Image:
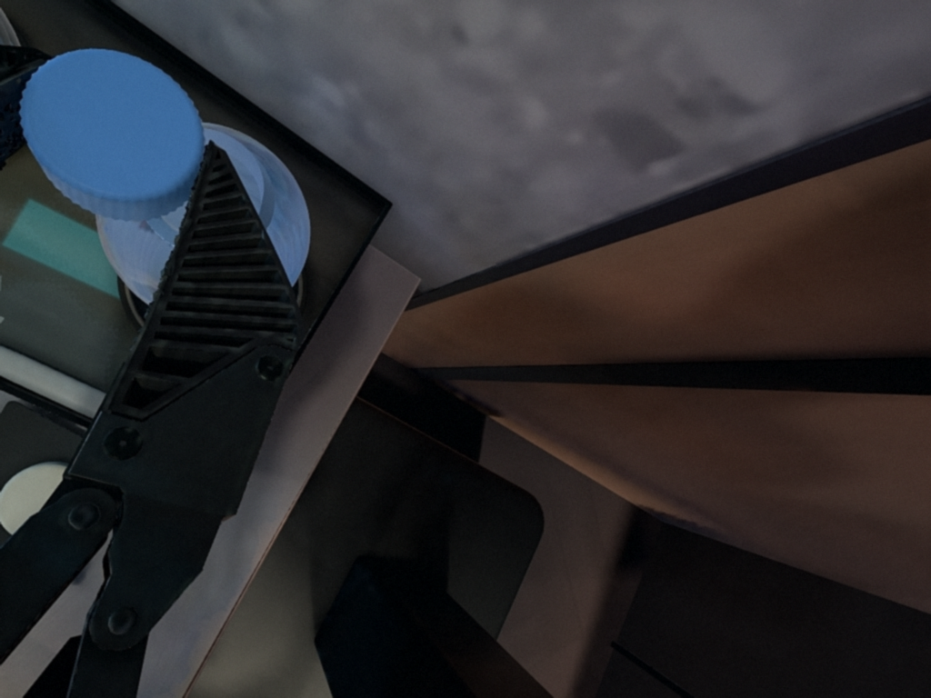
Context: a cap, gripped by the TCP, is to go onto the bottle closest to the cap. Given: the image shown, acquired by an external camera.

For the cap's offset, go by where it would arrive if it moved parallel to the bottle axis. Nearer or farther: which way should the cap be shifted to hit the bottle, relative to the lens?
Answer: Nearer
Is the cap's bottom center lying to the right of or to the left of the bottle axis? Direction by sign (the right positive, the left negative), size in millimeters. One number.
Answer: -14.9
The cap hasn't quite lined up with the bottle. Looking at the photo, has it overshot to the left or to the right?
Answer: It has overshot to the left.
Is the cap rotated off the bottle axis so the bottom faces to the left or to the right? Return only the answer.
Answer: Left
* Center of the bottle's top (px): (207, 180)
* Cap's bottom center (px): (124, 152)
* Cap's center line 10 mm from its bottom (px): (119, 132)
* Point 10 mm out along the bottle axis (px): (206, 166)
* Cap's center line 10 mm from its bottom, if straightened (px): (115, 133)
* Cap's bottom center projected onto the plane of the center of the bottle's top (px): (129, 162)
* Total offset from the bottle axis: 16.1 mm
